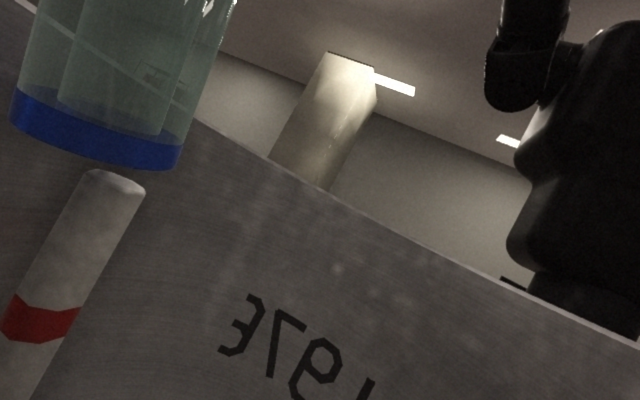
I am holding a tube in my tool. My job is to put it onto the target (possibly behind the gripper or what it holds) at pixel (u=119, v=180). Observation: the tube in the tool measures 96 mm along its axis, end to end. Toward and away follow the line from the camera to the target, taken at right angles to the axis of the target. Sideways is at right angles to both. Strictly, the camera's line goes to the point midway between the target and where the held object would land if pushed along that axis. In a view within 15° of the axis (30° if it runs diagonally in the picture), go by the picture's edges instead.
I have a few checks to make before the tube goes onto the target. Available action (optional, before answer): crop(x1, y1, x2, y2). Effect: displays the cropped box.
crop(0, 0, 250, 250)
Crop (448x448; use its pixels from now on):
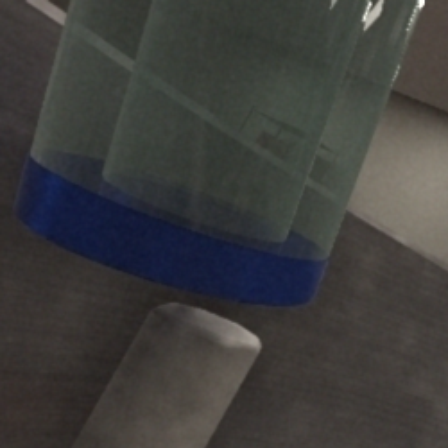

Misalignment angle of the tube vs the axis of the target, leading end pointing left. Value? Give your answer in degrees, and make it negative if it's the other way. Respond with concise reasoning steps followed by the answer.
Leading end at (187, 256)
20 mm back along its center line: (241, 92)
If it were straight, that would be at (271, 111)
The difference has a component of 33.9 px left
At about 11.08 px/mm, that's 33.9 / 11.08 = 3.1 mm
Its top leans asin(3.1 / 20) = 9° that way, so its leading end points right
=> -9

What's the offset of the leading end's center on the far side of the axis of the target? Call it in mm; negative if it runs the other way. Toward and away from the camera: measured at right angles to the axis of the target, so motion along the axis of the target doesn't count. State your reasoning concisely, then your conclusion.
Leading end at (187, 256), target at (214, 323)
Gap along the axis ≈ 6.8 mm
Pushed straight on, it lands at (158, 306)
Its miss has a component of 5.2 px toward the camera
Scale that way ≈ 1.79 px/mm
Offset = 5.2 / 1.79 = 2.9 mm
=> -2.9

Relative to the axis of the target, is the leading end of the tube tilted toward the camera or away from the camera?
Away

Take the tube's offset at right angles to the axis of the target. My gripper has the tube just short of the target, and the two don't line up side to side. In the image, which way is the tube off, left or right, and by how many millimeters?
Left, 5.7 mm

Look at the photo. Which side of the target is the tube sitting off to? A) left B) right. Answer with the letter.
A
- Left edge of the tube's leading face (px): (21, 204)
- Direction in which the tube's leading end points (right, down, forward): [-0.42, 0.89, 0.16]
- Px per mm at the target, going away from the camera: 1.7
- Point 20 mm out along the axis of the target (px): (291, 189)
